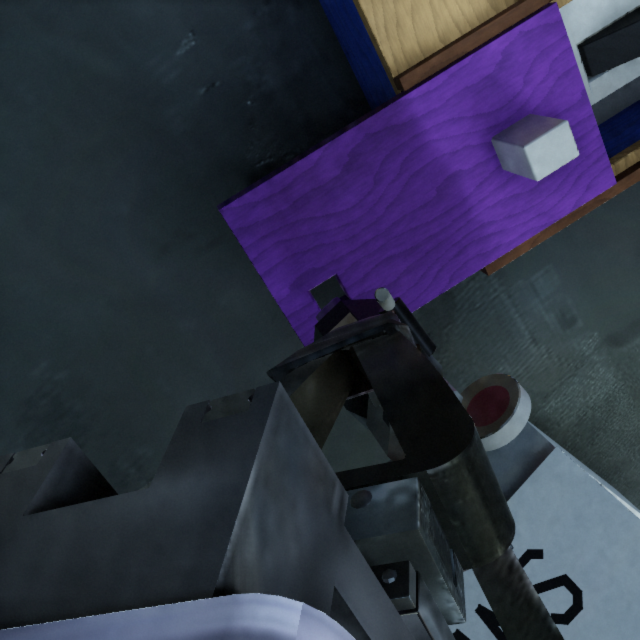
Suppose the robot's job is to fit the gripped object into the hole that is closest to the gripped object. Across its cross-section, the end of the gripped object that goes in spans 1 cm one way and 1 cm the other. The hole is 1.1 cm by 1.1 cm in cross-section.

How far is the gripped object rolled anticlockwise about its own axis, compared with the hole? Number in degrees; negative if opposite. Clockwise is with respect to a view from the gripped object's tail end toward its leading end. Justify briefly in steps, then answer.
Across its leading end, its midline runs from (323, 320) to (341, 303)
Matched to the hole, that would run from (322, 318) to (342, 305)
So it's rolled about 13° anticlockwise
Answer: 13
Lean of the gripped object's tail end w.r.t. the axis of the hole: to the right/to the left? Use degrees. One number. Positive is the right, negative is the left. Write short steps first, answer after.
Leading end at (332, 312)
10 mm back along its center line: (341, 322)
If it were straight, that would be at (340, 322)
The difference has a component of 0.2 px to the right
At about 2.97 px/mm, that's 0.2 / 2.97 = 0.1 mm
Its tail end leans asin(0.1 / 10) = 1° that way, so its leading end points to the left
Answer: 1
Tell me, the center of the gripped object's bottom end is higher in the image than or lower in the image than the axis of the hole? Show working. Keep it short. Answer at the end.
Leading end at (332, 312), hole at (330, 295)
Gap along the axis ≈ 21.2 mm
Pushed straight in, it lands at (316, 292)
Its miss has a component of 4.3 px toward the top of the picture
Scale that way ≈ 2.59 px/mm
Offset = 4.3 / 2.59 = 1.7 mm
Answer: higher
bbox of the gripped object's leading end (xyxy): [315, 296, 348, 328]
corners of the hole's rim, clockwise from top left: (309, 291), (336, 274), (350, 299), (324, 316)
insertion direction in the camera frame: [-0.26, -0.35, 0.90]
